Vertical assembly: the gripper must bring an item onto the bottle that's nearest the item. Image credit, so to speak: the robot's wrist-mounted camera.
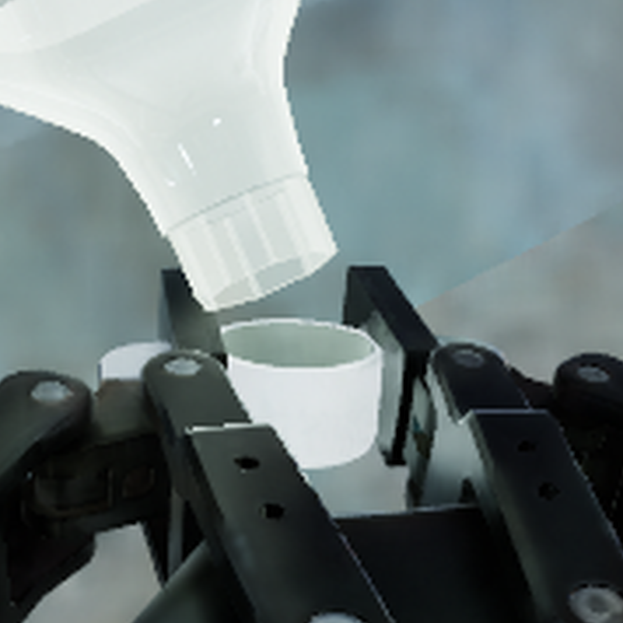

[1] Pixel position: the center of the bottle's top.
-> (267, 278)

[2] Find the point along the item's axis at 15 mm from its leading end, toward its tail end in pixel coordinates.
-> (289, 426)

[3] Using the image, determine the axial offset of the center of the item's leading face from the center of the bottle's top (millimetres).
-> 12.0 mm

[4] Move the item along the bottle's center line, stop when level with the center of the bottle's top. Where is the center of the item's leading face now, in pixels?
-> (267, 278)

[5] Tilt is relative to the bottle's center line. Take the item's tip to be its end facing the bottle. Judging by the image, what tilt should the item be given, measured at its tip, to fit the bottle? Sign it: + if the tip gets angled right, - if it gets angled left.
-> -23.9°

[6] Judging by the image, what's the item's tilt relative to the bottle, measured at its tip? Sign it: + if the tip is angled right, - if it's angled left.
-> 23.9°

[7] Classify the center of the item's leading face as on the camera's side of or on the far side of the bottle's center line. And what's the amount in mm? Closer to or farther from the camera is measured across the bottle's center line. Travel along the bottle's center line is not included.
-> Hard to tell from this view: probably between 3.0 mm to the camera's side and 10.0 mm to the far side. I'd look again from closer, or from another side.

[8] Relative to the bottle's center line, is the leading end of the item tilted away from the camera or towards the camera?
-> towards
